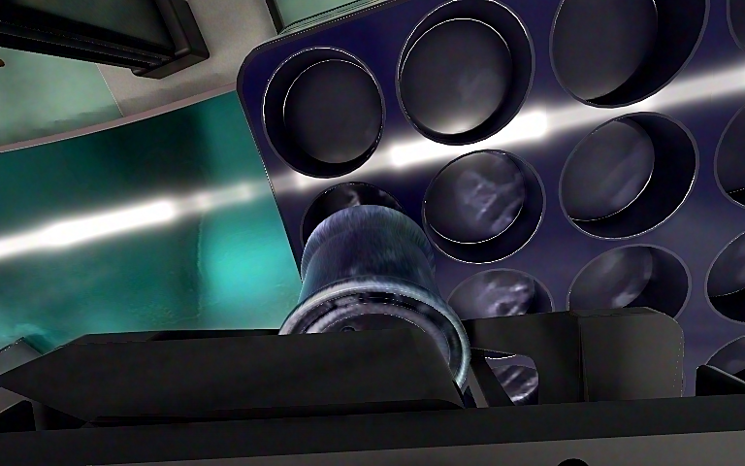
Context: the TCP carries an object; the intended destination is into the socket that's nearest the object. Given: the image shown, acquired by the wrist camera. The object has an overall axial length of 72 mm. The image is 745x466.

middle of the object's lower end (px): (368, 263)
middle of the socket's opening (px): (355, 236)
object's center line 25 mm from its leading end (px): (369, 290)
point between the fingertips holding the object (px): (371, 340)
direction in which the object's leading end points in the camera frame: [-0.03, -0.45, 0.89]
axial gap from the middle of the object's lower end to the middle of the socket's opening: 41.9 mm
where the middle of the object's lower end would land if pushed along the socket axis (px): (374, 237)
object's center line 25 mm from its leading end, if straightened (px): (362, 284)

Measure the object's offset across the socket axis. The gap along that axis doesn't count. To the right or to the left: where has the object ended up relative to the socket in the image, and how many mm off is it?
To the right, 12.5 mm

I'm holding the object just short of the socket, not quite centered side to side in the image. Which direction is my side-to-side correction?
Leftward.

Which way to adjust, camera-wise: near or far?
Far.

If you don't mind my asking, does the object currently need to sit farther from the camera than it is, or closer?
farther

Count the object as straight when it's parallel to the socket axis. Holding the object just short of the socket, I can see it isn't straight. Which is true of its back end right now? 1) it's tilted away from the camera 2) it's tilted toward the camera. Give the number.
1

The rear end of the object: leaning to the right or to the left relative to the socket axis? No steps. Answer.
right

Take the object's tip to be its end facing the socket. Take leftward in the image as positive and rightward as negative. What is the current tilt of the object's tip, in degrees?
9°
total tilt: 11°
